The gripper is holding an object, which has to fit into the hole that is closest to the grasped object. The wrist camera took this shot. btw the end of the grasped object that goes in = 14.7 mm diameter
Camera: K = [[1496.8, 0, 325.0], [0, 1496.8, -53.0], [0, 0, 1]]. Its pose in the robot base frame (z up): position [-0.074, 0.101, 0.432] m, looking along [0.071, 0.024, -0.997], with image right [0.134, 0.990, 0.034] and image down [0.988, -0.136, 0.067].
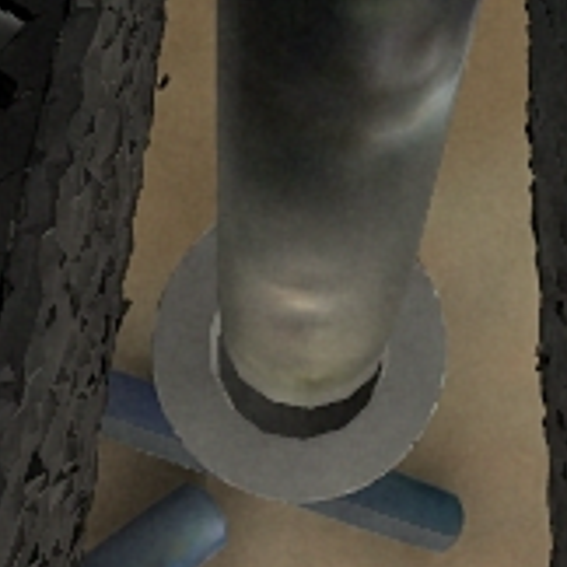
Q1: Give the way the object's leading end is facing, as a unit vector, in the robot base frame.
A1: [0.63, -0.12, -0.77]
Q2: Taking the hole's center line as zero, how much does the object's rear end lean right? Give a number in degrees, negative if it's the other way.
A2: 3
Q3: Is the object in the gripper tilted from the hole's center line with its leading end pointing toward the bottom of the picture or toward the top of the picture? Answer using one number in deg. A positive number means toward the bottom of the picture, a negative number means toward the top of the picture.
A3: 17
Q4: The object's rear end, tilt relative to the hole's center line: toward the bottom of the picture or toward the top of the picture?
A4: up
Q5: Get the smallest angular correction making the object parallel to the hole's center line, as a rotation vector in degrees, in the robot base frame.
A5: [5, 17, 1]
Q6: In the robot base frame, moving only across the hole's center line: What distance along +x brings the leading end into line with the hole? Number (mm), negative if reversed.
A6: 0.3
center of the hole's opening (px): [299, 344]
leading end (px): [304, 331]
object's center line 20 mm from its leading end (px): [317, 223]
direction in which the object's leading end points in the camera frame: [-0.06, 0.59, 0.81]
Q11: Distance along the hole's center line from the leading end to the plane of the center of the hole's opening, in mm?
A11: Hard to tell from nearly end-on: probably 7 to 22 mm. A look from the side would help.
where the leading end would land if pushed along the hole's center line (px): [304, 340]
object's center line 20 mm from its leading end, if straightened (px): [304, 308]
